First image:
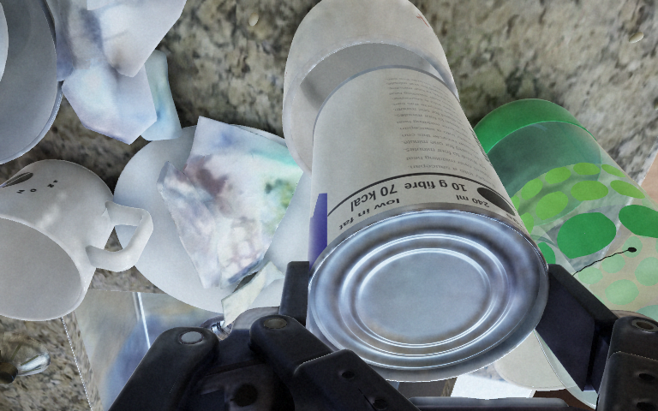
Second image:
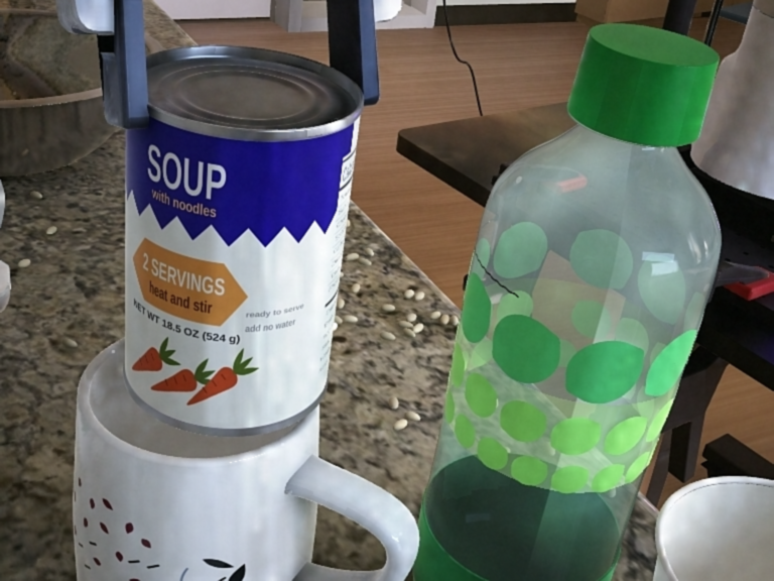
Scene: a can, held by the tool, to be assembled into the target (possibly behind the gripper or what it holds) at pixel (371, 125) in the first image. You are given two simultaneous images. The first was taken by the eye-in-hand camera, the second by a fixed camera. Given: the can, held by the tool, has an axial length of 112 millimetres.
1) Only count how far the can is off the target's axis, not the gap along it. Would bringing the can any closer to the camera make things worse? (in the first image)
No
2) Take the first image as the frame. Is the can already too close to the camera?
No
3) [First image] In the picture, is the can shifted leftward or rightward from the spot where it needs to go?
It's shifted rightward.
